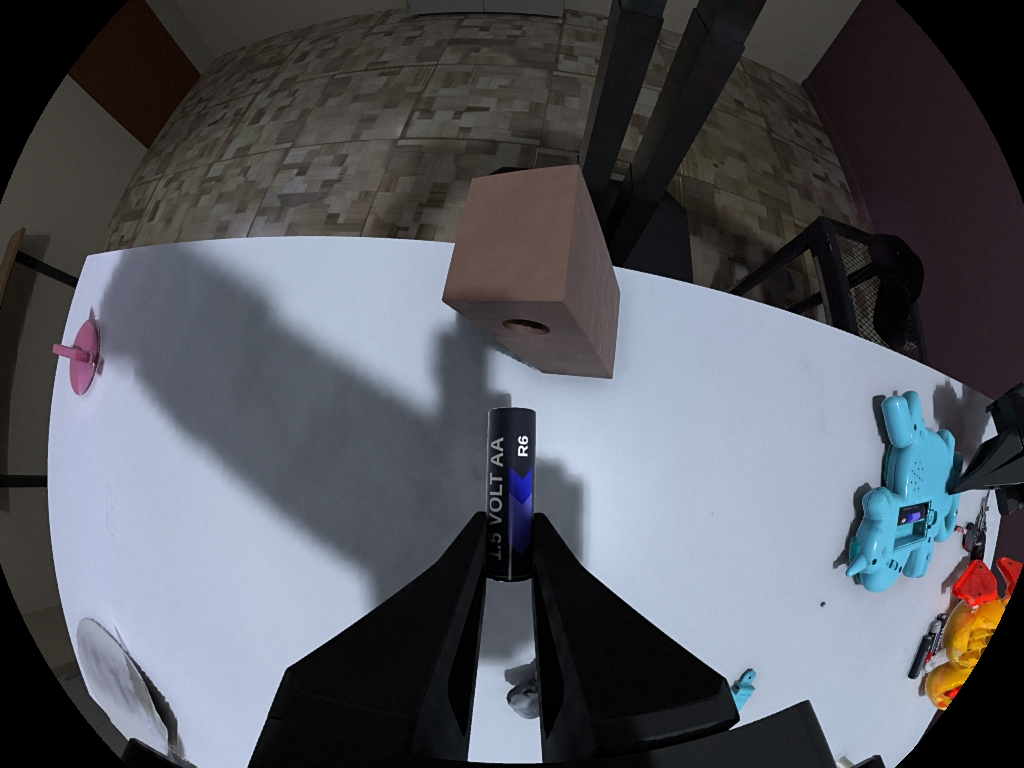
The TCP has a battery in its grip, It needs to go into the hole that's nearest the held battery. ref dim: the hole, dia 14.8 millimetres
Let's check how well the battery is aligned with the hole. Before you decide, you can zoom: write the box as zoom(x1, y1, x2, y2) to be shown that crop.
zoom(340, 240, 710, 610)
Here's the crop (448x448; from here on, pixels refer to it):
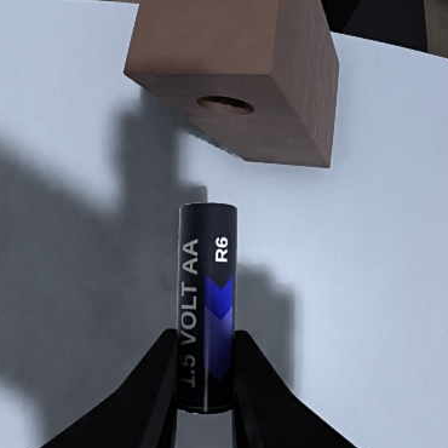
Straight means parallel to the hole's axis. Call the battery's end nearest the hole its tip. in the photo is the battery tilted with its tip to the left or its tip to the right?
left
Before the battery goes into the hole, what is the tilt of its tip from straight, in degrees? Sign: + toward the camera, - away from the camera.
-6°
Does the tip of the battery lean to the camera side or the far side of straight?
It leans to the far side, by 6°.
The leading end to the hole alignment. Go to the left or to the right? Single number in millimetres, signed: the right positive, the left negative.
0.2
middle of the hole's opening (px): (225, 105)
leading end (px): (208, 206)
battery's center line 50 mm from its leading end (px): (204, 410)
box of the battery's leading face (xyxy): [179, 201, 237, 210]
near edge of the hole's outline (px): (226, 96)
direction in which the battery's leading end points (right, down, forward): [0.02, -0.97, 0.24]
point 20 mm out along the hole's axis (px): (213, 183)
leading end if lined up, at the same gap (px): (209, 206)
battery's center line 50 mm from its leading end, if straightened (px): (177, 401)
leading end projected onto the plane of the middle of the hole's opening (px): (224, 106)
